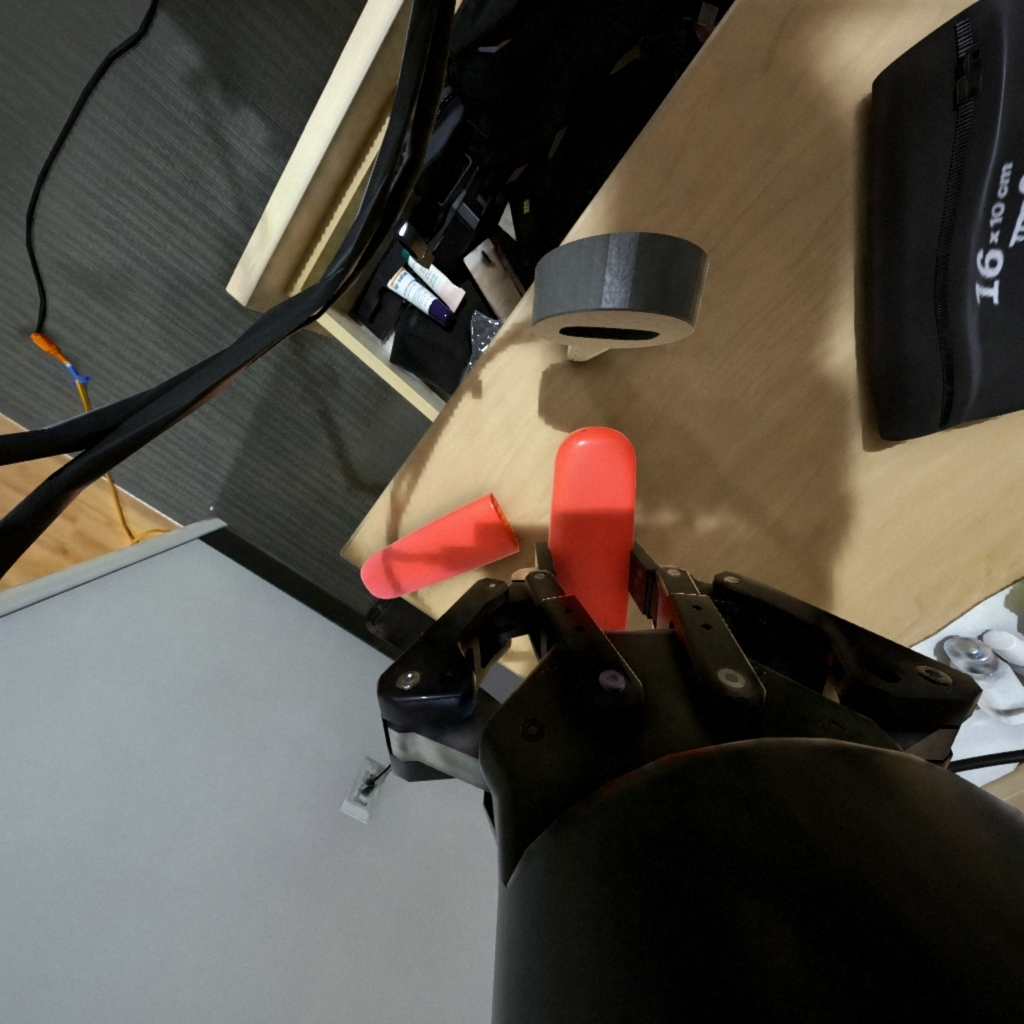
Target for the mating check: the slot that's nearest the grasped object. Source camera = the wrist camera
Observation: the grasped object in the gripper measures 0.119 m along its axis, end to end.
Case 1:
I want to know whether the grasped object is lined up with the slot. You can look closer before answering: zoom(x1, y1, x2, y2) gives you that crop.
zoom(420, 250, 800, 630)
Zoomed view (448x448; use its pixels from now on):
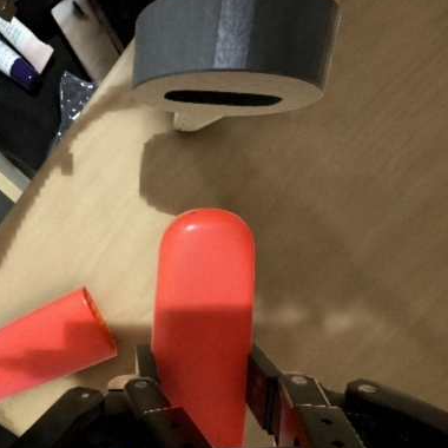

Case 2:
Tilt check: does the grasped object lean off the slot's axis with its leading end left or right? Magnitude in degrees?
left, 5°

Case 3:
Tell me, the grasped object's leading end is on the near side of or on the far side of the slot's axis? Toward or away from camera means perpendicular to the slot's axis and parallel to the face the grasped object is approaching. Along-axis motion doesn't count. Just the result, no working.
far side

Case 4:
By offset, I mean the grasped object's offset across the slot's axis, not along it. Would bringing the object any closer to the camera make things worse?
No

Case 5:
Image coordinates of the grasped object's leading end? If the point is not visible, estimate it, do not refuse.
(207, 208)

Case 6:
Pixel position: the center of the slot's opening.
(221, 98)

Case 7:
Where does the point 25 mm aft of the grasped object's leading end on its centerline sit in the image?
(203, 274)

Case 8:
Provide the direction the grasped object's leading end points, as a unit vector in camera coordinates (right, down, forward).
[-0.01, -0.96, -0.29]

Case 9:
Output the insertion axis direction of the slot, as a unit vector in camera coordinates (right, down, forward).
[0.06, -0.95, -0.31]

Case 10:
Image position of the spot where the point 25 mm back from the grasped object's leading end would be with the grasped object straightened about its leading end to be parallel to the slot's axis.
(198, 273)

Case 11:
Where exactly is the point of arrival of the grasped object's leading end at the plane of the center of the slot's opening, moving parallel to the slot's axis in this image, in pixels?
(221, 107)

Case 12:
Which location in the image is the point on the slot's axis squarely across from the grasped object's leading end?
(205, 209)
